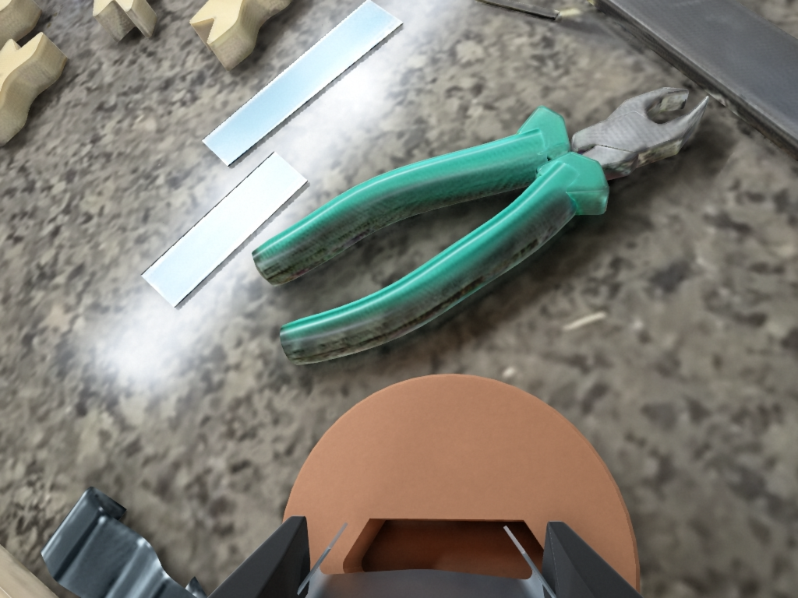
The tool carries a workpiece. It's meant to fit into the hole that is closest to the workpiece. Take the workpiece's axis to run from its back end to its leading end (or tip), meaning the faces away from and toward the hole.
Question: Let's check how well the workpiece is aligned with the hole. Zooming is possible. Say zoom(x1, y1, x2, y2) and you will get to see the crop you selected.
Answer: zoom(170, 188, 580, 598)
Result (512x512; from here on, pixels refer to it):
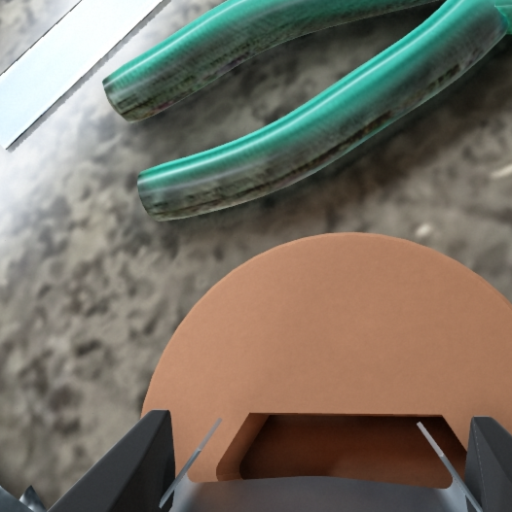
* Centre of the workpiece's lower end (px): (318, 454)
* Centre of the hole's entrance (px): (343, 451)
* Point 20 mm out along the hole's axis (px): (321, 453)
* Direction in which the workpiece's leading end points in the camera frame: [0.04, 0.20, 0.98]

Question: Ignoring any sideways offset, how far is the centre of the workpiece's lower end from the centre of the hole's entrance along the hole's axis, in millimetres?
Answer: Hard to tell from nearly end-on: probably 0 to 15 mm. A look from the side would settle it.
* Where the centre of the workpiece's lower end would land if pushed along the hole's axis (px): (327, 453)

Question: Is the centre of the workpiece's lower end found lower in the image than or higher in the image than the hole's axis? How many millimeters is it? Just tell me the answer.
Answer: Lower, 0.4 mm

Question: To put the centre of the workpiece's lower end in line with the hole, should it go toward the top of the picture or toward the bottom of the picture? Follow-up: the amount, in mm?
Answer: Up, 0.4 mm

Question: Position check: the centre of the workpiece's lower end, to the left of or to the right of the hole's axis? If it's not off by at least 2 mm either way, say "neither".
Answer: Left

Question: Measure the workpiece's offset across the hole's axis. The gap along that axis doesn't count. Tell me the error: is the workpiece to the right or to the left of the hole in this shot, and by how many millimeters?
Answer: To the left, 2.8 millimeters

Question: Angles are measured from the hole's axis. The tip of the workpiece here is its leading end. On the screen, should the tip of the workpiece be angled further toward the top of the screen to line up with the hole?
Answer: No

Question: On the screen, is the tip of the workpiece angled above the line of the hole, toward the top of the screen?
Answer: Yes

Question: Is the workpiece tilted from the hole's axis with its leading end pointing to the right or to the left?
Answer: Left

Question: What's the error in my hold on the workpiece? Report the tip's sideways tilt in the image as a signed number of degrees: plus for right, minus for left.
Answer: -11.4°
